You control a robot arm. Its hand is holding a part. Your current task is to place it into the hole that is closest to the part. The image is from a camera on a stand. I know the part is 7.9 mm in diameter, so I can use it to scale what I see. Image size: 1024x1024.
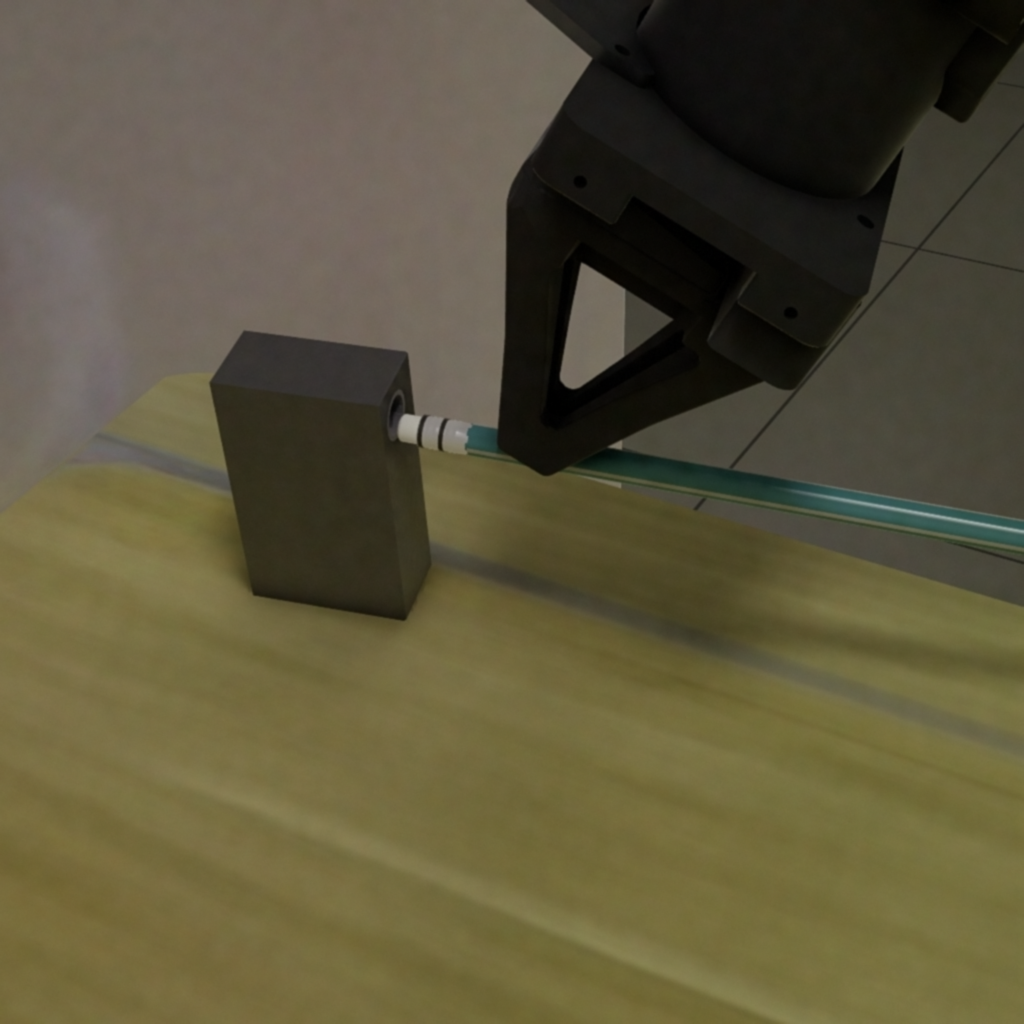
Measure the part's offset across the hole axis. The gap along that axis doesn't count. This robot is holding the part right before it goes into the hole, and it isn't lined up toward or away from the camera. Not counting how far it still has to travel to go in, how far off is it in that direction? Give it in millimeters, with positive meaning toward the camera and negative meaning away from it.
+4.3 mm
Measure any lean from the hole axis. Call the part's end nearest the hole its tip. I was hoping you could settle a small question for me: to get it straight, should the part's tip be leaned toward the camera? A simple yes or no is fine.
No
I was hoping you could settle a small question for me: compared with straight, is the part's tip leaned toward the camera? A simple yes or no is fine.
Yes
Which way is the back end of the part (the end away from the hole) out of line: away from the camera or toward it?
Away from the camera
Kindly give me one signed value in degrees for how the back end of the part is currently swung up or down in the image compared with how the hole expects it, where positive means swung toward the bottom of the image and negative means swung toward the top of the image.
+2°
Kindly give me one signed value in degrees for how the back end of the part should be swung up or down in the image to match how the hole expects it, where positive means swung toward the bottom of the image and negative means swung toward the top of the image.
-2°
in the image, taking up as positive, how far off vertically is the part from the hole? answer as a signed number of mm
-2.6 mm
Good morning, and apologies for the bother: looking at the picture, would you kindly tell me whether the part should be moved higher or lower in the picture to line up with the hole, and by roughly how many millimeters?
Higher, by 2.6 mm
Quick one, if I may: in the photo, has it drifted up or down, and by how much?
Down, 2.6 mm
